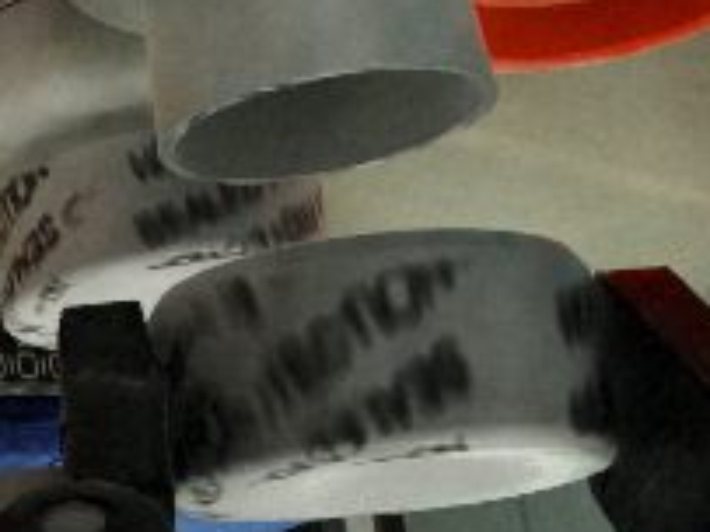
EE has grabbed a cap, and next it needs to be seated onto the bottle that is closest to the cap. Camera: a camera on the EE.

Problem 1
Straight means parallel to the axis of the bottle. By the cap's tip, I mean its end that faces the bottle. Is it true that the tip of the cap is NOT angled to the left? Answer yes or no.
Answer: yes

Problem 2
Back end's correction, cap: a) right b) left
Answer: a

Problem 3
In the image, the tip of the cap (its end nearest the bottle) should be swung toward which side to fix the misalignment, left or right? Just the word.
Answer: left
